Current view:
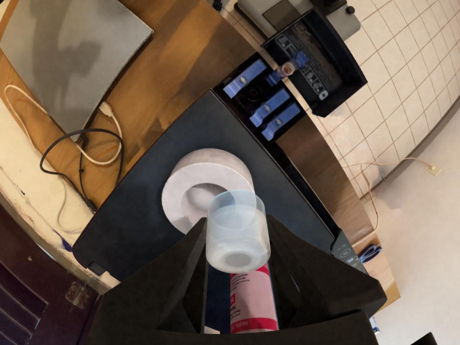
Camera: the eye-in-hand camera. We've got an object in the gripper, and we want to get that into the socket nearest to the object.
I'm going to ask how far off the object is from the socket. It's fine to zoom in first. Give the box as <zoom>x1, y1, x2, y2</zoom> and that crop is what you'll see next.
<zoom>150, 110, 330, 290</zoom>
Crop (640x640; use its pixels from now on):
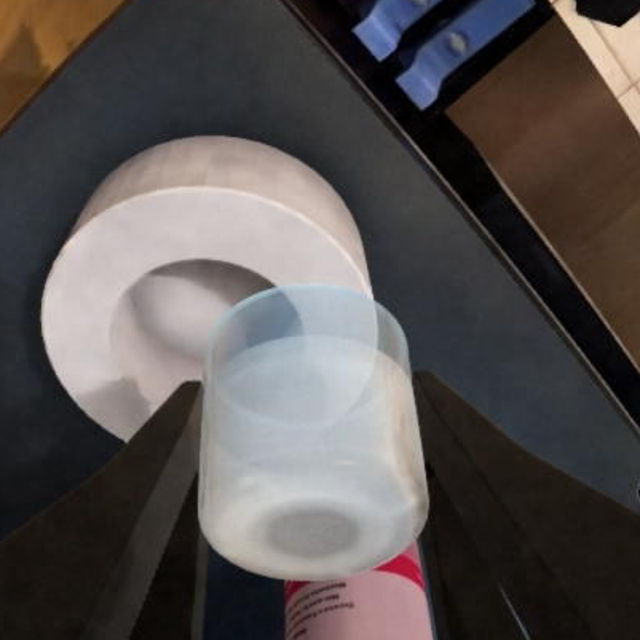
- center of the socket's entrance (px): [206, 345]
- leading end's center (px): [306, 361]
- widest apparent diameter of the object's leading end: 204 px
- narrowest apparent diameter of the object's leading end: 145 px
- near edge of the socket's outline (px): [207, 259]
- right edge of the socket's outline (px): [305, 351]
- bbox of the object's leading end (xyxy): [203, 281, 407, 426]
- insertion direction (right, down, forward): [0.00, -0.44, 0.90]
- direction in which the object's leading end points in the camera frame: [-0.01, -0.56, 0.83]
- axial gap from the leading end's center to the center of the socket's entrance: 14.0 mm
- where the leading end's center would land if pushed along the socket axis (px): [304, 316]

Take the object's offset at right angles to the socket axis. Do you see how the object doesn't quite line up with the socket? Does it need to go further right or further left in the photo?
It needs to go further left.

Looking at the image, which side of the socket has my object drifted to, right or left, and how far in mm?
Right, 18.4 mm

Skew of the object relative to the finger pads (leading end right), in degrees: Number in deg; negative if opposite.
0

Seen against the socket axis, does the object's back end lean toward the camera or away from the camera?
away

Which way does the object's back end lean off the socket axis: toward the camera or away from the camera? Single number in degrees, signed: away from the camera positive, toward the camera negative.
7

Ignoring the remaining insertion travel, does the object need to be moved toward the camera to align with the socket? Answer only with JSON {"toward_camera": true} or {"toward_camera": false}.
{"toward_camera": false}

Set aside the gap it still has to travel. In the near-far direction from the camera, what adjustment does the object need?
Move it farther from the camera.

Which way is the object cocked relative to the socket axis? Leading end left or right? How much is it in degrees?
1 deg left
